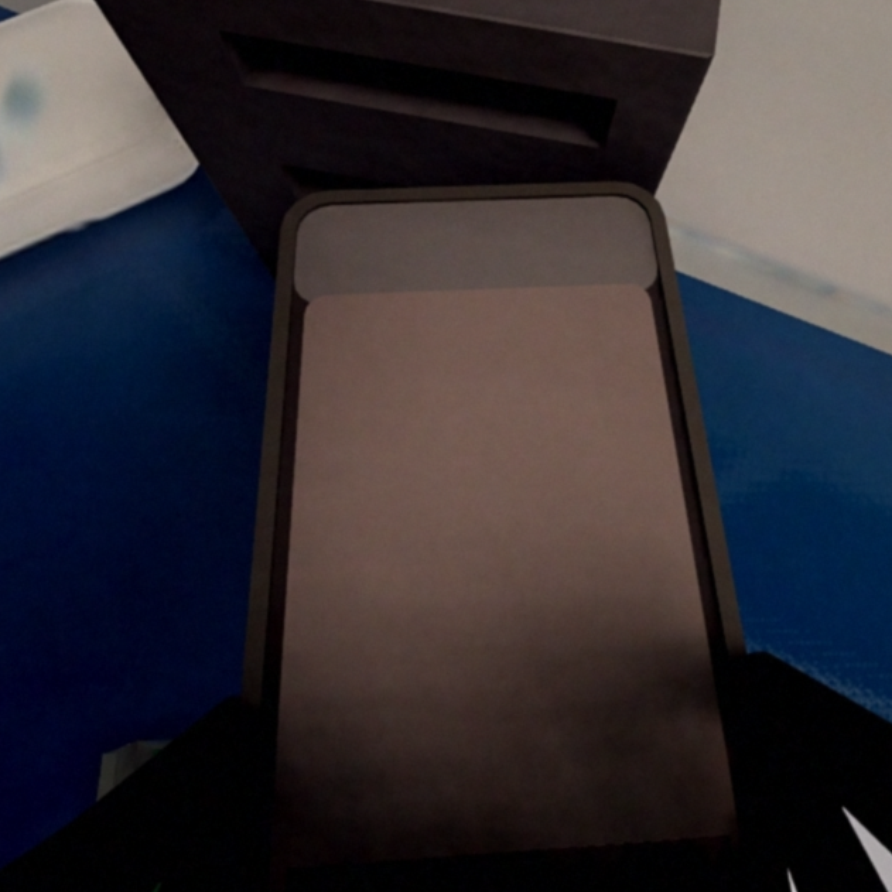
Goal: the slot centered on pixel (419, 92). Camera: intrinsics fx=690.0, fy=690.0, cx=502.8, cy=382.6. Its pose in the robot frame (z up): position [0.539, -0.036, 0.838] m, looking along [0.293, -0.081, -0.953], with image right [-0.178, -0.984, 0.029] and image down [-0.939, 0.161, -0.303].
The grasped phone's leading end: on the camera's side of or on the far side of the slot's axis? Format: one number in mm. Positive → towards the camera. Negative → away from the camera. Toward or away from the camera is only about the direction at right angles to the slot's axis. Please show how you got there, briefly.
Leading end at (473, 203), slot at (419, 92)
Gap along the axis ≈ 17.9 mm
Pushed straight in, it lands at (489, 133)
Its miss has a component of 18.4 px away from the camera
Scale that way ≈ 3.05 px/mm
Offset = 18.4 / 3.05 = 6.0 mm
So: -6.0

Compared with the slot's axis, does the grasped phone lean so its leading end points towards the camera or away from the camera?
away

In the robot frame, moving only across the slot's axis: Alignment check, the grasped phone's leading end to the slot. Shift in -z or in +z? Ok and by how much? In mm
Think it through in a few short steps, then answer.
Move right ≈ -16.3 mm, along [-0.35, -0.92, -0.20]
Move away from the camera ≈ -6.0 mm, along [0.07, 0.18, -0.98]
z: -16.3 × -0.2 + -6.0 × -0.98 = 9.1 mm
So: +z, 9.1 mm

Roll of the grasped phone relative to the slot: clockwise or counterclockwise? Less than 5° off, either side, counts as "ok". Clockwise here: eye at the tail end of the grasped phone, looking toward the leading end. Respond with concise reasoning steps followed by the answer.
Across its leading end, its midline runs from (312, 208) to (632, 198)
Matched to the slot, that would run from (311, 207) to (631, 199)
So it's rolled about 1° counterclockwise
So: ok

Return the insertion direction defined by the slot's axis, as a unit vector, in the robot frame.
[0.94, -0.35, 0.00]

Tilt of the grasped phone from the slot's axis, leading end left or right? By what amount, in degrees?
left, 12°

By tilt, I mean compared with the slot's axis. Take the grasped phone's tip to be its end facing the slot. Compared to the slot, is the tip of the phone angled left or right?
Left.

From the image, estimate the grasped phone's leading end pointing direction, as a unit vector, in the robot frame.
[0.99, -0.12, -0.11]

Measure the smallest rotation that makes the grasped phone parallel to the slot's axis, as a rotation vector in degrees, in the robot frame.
[-2, -6, -14]
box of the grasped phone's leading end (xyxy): [305, 180, 637, 225]
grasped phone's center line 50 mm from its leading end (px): (485, 426)
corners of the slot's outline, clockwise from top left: (218, 31), (617, 100), (604, 148), (243, 85)
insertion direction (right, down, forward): [0.18, -0.94, 0.30]
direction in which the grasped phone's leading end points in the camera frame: [-0.06, -0.91, 0.40]
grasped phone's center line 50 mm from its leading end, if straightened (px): (421, 430)
